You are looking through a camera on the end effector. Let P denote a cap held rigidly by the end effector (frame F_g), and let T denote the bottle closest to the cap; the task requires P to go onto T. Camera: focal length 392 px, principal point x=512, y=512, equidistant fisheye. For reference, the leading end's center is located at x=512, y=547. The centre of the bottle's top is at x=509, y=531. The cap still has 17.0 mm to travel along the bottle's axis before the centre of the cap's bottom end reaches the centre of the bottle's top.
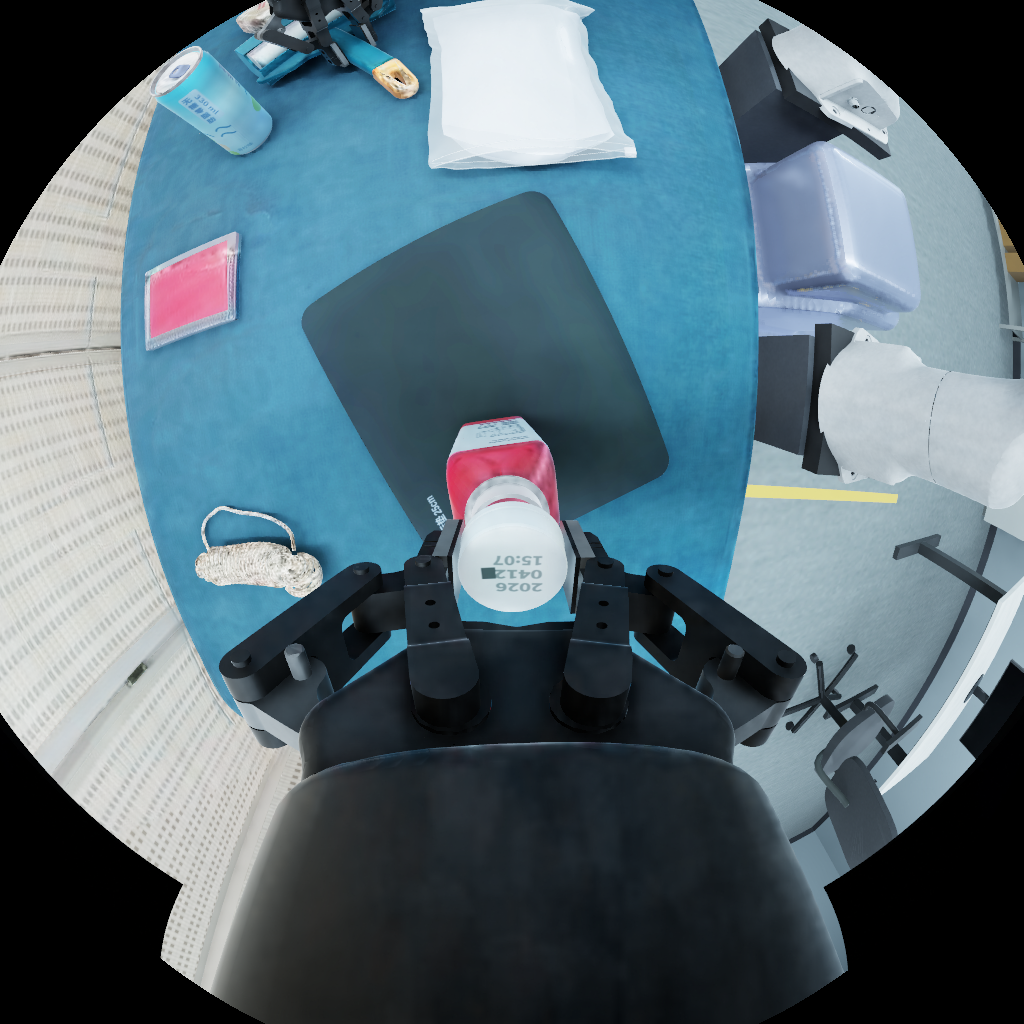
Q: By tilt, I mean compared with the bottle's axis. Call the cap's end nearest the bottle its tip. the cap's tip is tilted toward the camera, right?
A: yes
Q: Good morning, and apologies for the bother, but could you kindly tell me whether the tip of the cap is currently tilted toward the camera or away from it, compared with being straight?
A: Toward
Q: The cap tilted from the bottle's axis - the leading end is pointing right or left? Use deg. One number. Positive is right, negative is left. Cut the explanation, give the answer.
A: 4
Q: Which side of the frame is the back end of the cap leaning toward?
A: Left
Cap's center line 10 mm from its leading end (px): x=512, y=561
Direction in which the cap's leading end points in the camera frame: [-0.01, -0.48, 0.88]
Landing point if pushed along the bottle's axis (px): x=509, y=530
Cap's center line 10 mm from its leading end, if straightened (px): x=513, y=558
